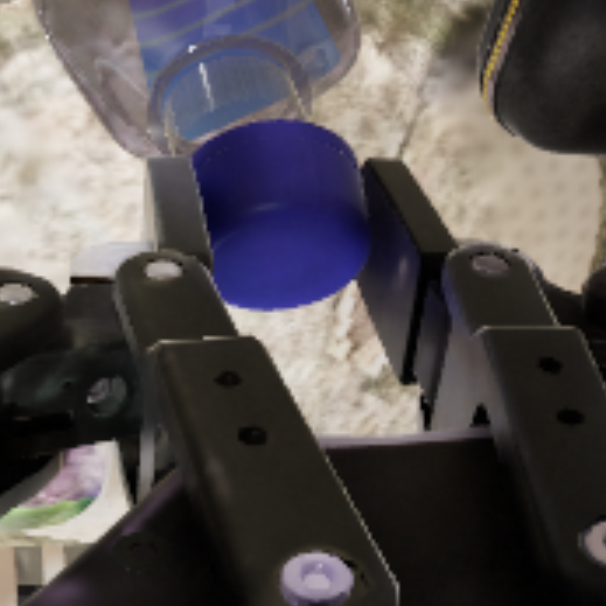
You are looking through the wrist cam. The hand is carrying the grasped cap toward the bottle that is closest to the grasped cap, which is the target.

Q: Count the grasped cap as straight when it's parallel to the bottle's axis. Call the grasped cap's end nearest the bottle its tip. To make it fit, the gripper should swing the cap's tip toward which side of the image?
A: Left

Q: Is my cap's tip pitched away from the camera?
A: No.

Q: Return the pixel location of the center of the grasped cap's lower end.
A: [269, 180]

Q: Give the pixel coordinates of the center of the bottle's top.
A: [245, 157]

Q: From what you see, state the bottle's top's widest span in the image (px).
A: 144

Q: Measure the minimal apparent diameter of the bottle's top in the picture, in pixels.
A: 108

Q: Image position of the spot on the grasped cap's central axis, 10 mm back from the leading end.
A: [275, 226]

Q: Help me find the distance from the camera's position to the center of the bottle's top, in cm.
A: 18.1 cm

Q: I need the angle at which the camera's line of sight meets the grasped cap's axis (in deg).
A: 49

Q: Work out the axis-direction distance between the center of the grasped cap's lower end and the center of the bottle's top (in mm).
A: 7.7

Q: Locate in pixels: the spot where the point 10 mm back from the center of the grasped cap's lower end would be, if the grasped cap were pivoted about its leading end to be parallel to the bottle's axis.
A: [282, 220]

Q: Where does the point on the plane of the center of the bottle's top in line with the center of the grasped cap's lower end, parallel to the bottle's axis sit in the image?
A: [260, 152]
